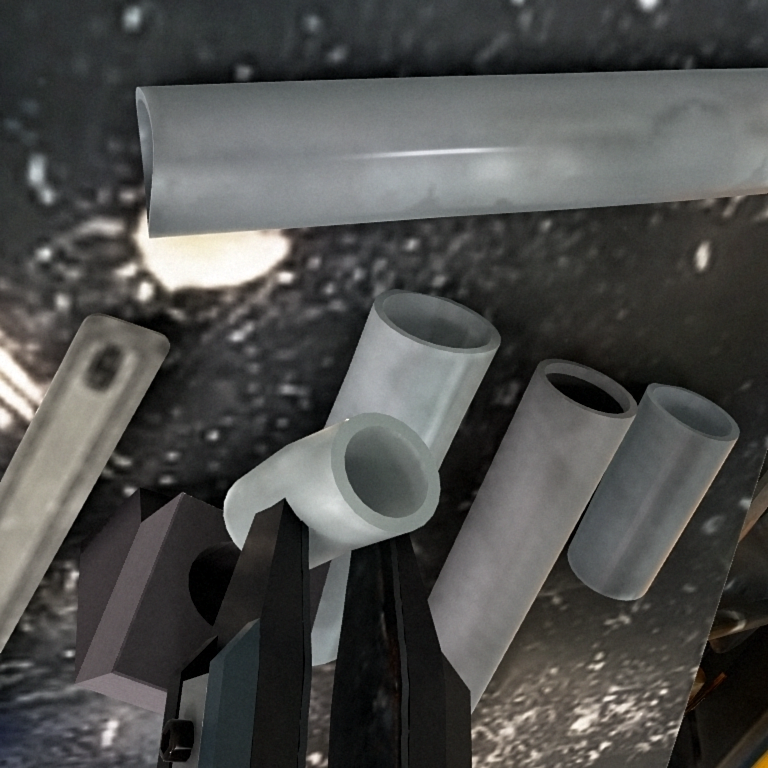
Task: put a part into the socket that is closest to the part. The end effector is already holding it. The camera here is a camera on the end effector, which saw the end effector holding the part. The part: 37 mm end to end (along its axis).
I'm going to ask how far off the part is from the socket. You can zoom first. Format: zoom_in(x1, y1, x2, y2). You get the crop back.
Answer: zoom_in(20, 350, 380, 710)
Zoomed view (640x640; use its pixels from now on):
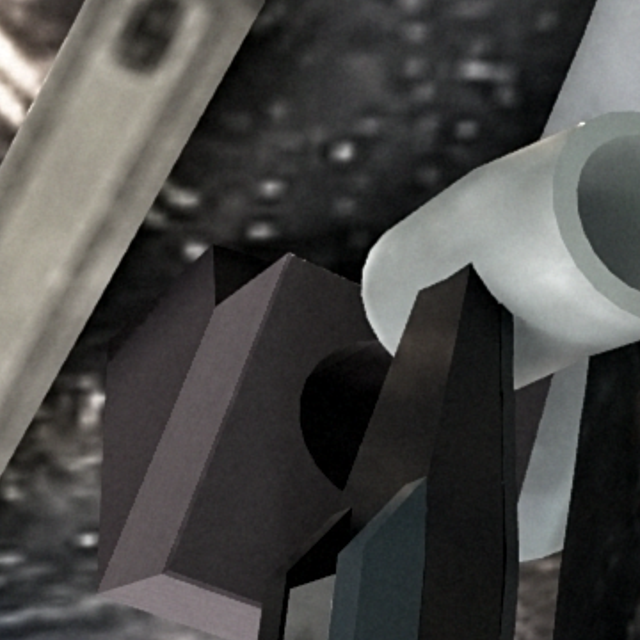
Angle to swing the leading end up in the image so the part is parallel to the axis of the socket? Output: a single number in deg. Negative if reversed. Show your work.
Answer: Leading end at [460, 304]
30 mm back along its center line: [612, 234]
If it were straight, that would be at [612, 225]
The difference has a component of 8.4 px down in the image
At about 11.88 px/mm, that's 8.4 / 11.88 = 0.7 mm
Its tail end leans asin(0.7 / 30) = 1° that way, so its leading end points up in the image
So: -1
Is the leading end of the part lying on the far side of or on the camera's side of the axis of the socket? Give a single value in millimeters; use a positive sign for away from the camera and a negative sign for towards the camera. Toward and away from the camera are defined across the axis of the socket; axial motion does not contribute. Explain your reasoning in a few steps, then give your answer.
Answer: Leading end at [460, 304], socket at [394, 426]
Gap along the axis ≈ 31.0 mm
Pushed straight in, it lands at [346, 364]
Its miss has a component of 19.5 px towards the camera
Scale that way ≈ 8.11 px/mm
Offset = 19.5 / 8.11 = 2.4 mm
So: -2.4
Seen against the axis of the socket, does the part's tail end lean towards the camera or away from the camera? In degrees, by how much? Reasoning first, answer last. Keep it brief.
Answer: If it were straight, the part would be seen about 28° from end-on
It's seen about 28° from end-on
Its tail end leans 28 - 28 = 0°
So: 0 deg
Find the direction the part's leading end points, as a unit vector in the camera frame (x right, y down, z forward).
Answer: [-0.52, 0.33, 0.79]
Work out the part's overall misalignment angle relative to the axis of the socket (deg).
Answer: 2 deg
